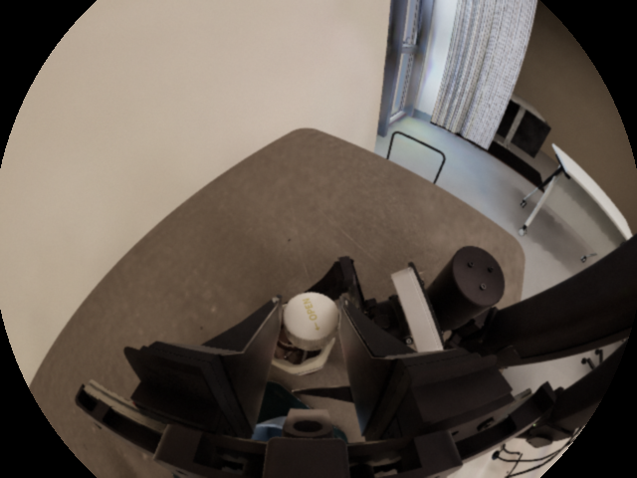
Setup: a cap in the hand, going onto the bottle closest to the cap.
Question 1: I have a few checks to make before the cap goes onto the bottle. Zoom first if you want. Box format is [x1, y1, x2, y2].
[250, 250, 410, 410]
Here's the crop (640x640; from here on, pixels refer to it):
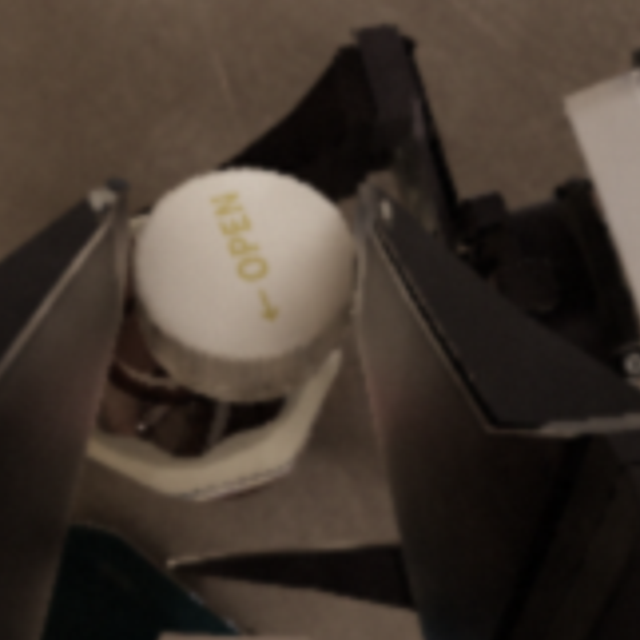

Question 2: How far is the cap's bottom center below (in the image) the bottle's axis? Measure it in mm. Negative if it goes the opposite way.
+3.1

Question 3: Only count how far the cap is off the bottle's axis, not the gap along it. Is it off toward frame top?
No

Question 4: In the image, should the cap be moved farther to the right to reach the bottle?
No

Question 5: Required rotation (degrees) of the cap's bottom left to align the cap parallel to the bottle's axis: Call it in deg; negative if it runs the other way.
-0.8

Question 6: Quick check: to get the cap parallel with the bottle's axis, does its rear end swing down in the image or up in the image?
Down
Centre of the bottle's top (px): (165, 301)
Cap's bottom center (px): (244, 307)
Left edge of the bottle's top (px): (87, 297)
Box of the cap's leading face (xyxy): [140, 221, 348, 403]
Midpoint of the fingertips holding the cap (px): (246, 218)
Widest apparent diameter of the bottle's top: 155 px
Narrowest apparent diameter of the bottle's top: 148 px
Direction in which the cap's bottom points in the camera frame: [-0.03, 0.75, 0.66]
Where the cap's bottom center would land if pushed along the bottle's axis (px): (245, 322)
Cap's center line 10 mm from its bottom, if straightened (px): (243, 292)
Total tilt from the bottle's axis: 14.4°
